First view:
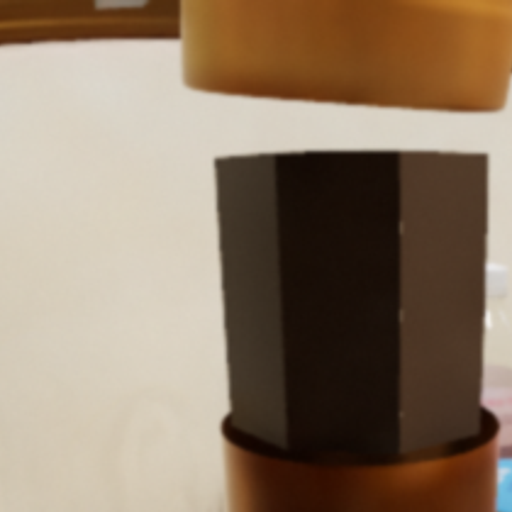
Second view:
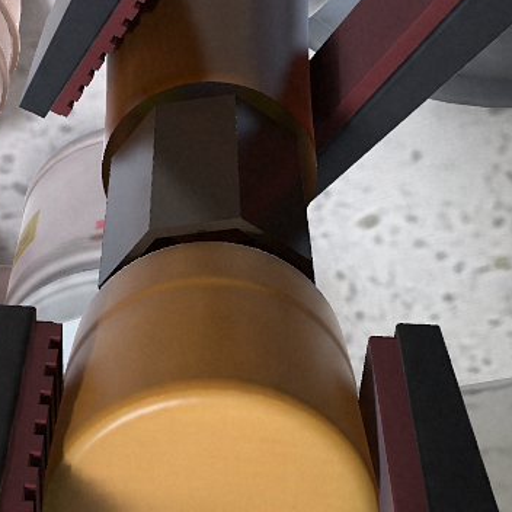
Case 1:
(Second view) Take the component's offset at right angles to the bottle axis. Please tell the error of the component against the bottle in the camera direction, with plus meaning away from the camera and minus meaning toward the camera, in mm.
+2.5 mm
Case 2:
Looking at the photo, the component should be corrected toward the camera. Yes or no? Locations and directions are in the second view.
Yes
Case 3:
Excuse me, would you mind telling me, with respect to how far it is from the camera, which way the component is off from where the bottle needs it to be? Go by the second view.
Too far from the camera
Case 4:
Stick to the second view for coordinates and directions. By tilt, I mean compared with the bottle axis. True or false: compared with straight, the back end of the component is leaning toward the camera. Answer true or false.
true
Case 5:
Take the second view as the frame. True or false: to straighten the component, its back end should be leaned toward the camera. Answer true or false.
false
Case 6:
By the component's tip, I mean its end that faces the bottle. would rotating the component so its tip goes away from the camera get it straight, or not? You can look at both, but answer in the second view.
no
